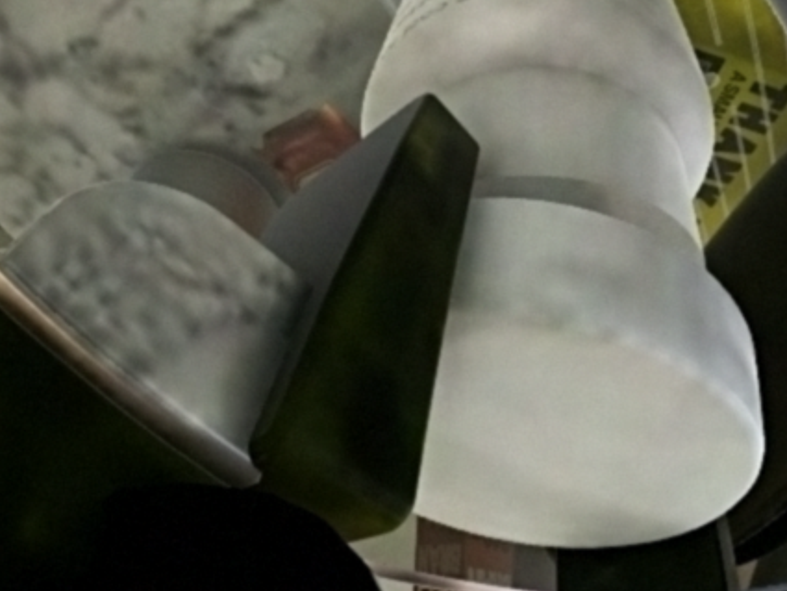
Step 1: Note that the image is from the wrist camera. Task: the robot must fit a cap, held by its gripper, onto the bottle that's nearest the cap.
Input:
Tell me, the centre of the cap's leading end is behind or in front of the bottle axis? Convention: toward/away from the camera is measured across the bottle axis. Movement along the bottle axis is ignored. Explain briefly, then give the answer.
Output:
Leading end at [530, 374], bottle at [535, 296]
Gap along the axis ≈ 11.0 mm
Pushed straight on, it lands at [533, 287]
Its miss has a component of 8.9 px toward the viewer
Scale that way ≈ 4.61 px/mm
Offset = 8.9 / 4.61 = 1.9 mm
=> In front
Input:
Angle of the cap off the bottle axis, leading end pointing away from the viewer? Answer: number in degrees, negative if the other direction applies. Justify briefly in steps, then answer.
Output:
If it were straight, the cap would be seen about 65° from end-on
It's seen about 55° from end-on
Its tail end leans 65 - 55 = 10° toward the viewer, so its leading end points away from the viewer
=> 10
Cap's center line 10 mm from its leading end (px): [512, 456]
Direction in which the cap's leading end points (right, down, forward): [0.20, -0.69, 0.70]
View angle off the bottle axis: 58°
